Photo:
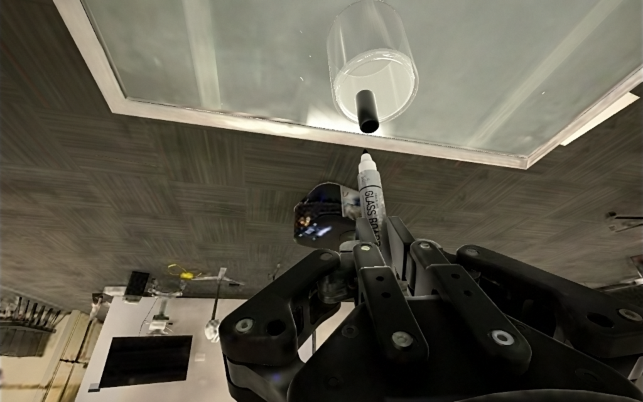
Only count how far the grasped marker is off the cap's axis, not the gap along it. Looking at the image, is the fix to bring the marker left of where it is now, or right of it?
The fix is to bring it right.

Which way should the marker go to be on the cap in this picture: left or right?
right

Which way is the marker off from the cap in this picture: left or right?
left

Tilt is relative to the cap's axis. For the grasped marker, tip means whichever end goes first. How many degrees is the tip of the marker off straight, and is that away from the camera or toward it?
3°, toward the camera

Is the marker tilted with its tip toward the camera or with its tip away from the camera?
It's tilted 3° with its tip toward the camera.

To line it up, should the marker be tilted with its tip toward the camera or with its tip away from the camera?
Tilt it 3° with its tip away from the camera.

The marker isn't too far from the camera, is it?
No, it isn't.

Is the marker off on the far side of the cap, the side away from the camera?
No

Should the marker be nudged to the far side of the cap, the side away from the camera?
Yes
